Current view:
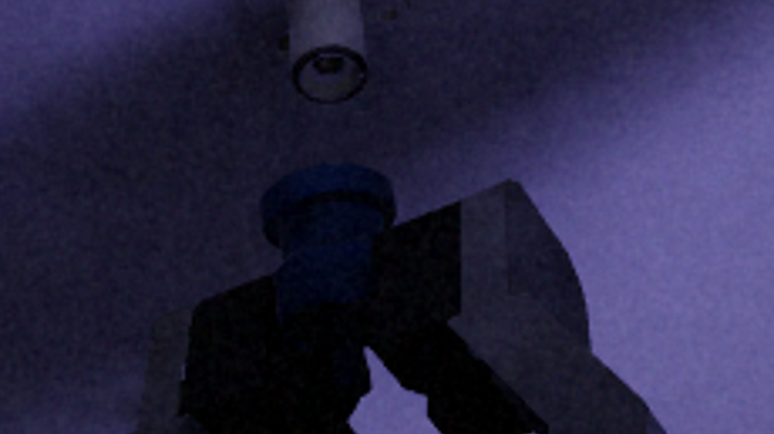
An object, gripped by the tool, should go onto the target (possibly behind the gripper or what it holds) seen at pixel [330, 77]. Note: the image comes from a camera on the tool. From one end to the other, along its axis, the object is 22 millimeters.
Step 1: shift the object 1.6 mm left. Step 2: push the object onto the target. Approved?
No. That move goes the wrong way. Tilt the object's tail end 3° left and 13° towards the camera, pivoting on its leading end. Move the object 1.6 mm right. Then push it straight on.
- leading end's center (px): [326, 196]
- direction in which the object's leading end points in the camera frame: [-0.11, -0.86, 0.50]
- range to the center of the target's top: 18.0 cm
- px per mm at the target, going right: 9.2
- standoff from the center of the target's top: 17.8 mm
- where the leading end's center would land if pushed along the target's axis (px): [315, 78]
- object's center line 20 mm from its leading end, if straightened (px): [339, 351]
